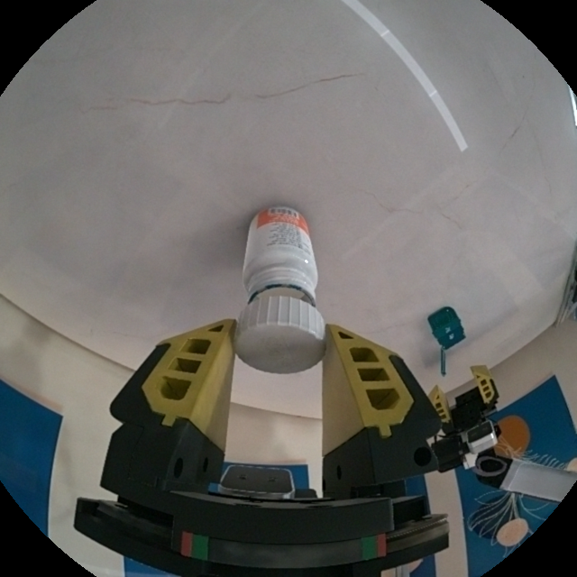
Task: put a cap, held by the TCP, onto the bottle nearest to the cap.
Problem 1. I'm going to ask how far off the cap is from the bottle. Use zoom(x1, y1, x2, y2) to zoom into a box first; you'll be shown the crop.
zoom(220, 250, 340, 370)
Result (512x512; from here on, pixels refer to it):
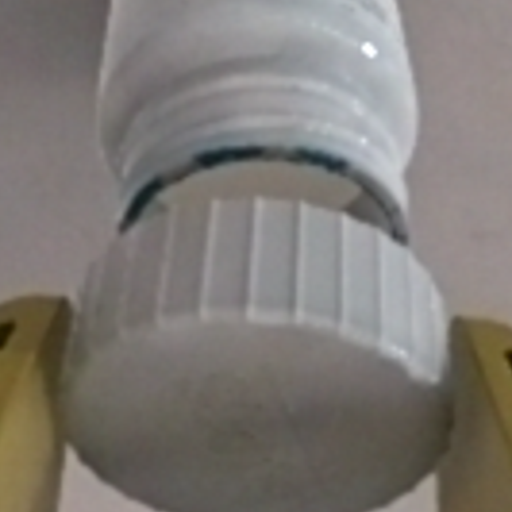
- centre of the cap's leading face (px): (260, 330)
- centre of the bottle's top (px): (261, 252)
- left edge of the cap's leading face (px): (78, 324)
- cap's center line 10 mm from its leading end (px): (255, 401)
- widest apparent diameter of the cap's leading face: 369 px
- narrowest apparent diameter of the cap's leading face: 236 px
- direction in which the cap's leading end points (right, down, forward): [0.03, -0.66, 0.75]
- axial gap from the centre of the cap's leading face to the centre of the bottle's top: 12 mm
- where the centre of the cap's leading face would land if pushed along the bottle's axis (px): (257, 251)
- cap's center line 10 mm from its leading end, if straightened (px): (263, 405)

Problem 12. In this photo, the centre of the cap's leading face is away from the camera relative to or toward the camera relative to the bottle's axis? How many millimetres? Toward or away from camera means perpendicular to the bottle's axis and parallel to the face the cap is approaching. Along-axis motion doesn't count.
0 mm

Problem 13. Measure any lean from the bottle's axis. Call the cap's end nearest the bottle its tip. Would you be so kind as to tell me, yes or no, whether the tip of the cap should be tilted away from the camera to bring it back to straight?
No

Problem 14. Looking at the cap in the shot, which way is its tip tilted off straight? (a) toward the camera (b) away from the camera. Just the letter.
b

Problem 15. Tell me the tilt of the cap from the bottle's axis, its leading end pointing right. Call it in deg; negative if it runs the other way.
4.6

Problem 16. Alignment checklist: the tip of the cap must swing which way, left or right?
left
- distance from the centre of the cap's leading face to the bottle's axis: 1 mm
